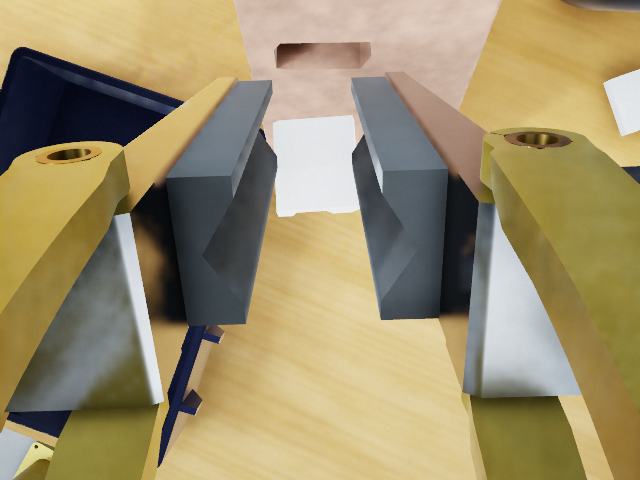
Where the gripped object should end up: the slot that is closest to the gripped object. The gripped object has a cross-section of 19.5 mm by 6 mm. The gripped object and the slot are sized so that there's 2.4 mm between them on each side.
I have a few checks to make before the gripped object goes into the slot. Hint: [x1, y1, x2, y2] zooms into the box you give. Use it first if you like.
[180, 10, 460, 290]
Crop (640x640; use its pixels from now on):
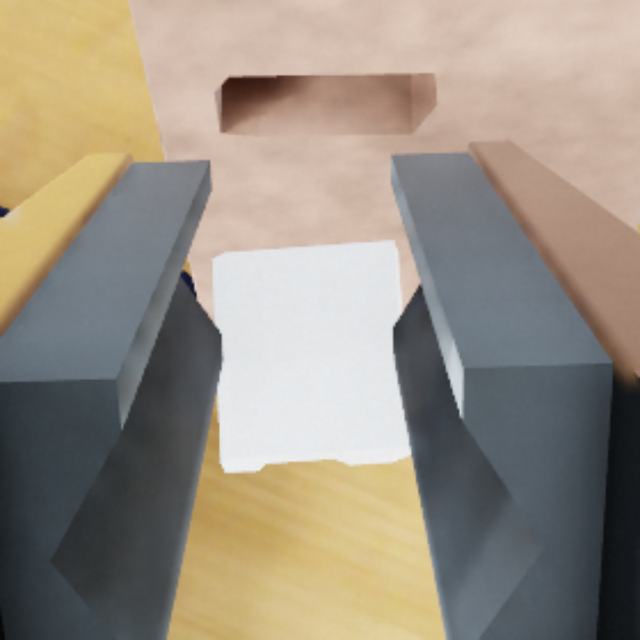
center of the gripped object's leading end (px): (305, 258)
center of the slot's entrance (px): (326, 106)
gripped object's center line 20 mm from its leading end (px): (316, 441)
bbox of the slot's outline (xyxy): [215, 73, 437, 136]
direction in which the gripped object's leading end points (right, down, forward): [-0.06, -0.98, 0.20]
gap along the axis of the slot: 18 mm
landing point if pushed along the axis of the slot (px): (306, 110)
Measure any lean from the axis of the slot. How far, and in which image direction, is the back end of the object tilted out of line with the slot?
3° to the right
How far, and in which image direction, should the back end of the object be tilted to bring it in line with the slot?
3° to the left
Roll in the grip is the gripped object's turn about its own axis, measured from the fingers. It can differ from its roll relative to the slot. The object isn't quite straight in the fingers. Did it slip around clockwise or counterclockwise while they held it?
It slipped around counterclockwise, 2 degrees.
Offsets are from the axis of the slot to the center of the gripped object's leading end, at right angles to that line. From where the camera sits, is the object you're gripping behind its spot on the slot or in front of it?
Behind
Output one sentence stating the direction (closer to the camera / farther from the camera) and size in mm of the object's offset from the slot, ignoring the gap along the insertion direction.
The object is 1 mm farther from the camera.
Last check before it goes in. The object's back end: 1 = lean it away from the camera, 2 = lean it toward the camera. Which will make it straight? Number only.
2
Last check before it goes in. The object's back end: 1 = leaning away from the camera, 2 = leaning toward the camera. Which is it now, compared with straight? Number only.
1
